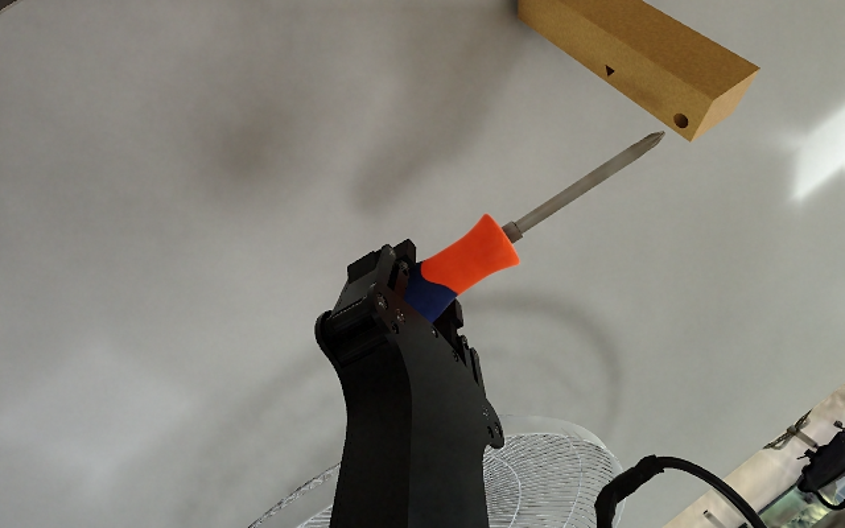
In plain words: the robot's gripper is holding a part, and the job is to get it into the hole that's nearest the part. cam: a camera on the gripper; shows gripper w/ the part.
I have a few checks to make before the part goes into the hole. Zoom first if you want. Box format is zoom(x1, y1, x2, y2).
zoom(590, 90, 730, 230)
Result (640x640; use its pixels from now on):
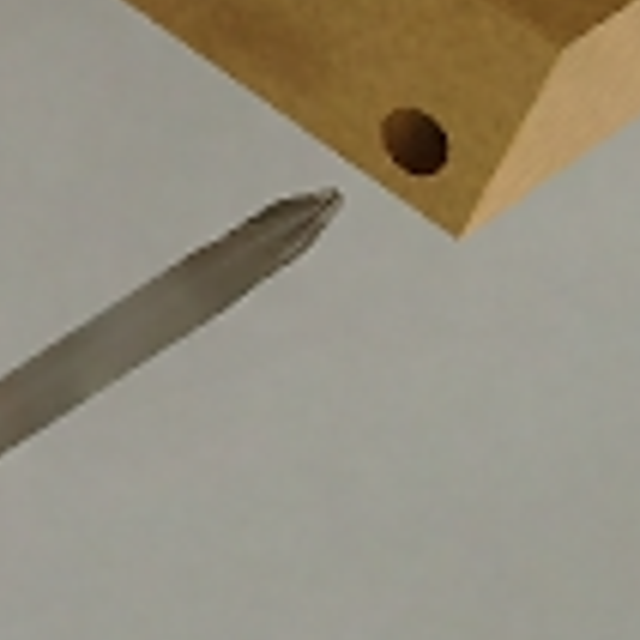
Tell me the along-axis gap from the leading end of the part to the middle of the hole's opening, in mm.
10.0
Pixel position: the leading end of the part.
(338, 195)
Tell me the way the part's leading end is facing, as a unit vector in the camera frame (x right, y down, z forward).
[0.81, -0.55, -0.19]
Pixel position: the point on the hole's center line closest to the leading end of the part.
(334, 197)
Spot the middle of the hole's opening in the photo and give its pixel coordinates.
(414, 141)
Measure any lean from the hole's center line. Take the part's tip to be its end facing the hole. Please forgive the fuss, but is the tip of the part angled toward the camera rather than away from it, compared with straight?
Yes
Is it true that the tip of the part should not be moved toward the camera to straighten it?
Yes
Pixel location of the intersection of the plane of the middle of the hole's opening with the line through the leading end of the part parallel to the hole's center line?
(419, 140)
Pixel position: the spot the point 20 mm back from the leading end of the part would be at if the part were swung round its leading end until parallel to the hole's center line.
(176, 307)
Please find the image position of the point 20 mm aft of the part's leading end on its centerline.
(151, 319)
